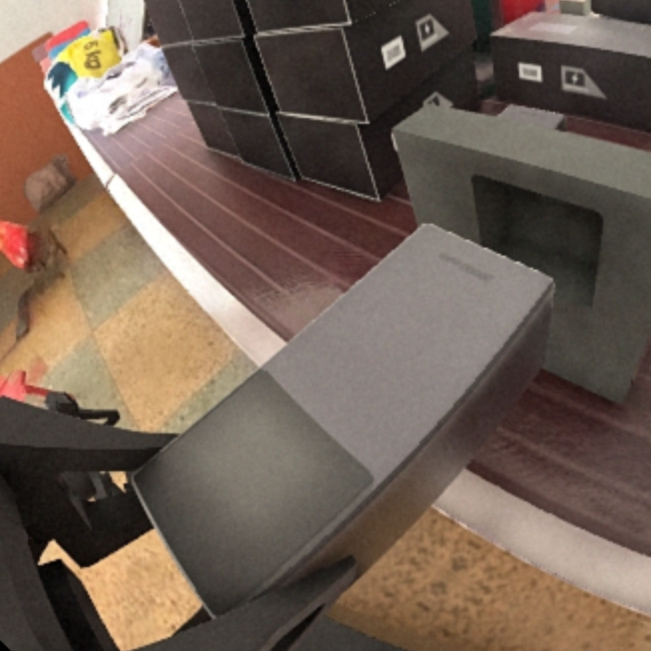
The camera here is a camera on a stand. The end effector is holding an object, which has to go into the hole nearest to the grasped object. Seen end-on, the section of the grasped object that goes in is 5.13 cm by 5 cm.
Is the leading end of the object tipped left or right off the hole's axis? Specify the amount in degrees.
1.2° right
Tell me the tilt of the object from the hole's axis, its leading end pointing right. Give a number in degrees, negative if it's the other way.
1.2
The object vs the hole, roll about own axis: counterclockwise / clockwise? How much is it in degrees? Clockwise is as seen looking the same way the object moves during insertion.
1.6° clockwise
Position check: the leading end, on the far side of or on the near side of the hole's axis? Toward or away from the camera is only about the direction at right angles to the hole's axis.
Far side
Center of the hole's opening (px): [534, 244]
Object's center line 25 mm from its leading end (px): [446, 343]
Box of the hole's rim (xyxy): [470, 172, 604, 310]
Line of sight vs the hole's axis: 52.4°
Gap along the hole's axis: 25.2 mm
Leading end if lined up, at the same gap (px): [498, 290]
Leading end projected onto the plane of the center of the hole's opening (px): [526, 249]
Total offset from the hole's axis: 5.6 mm
